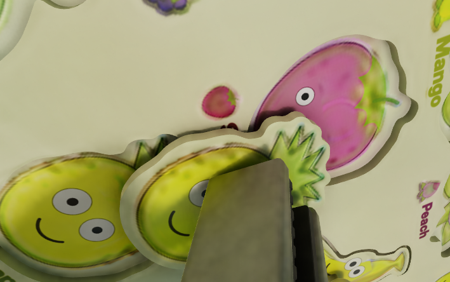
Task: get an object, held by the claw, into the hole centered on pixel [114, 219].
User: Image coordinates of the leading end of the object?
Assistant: (233, 192)
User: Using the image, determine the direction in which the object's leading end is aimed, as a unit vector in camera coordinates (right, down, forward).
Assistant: [-0.28, -0.49, 0.83]
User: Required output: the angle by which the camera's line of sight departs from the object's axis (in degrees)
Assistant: 44.4 degrees
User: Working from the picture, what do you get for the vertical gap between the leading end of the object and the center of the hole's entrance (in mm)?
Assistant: 1.9 mm
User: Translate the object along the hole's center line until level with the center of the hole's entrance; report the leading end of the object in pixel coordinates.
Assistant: (231, 188)
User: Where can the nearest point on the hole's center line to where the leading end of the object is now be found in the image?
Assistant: (113, 224)
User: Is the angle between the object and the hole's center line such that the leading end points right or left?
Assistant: Left
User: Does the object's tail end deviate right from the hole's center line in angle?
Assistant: Yes
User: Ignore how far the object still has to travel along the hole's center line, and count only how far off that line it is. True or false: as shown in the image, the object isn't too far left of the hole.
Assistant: True
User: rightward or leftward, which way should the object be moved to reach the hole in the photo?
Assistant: leftward
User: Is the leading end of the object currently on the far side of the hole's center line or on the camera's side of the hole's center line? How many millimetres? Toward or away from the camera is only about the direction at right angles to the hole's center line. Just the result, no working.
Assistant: Camera's side, 6.1 mm
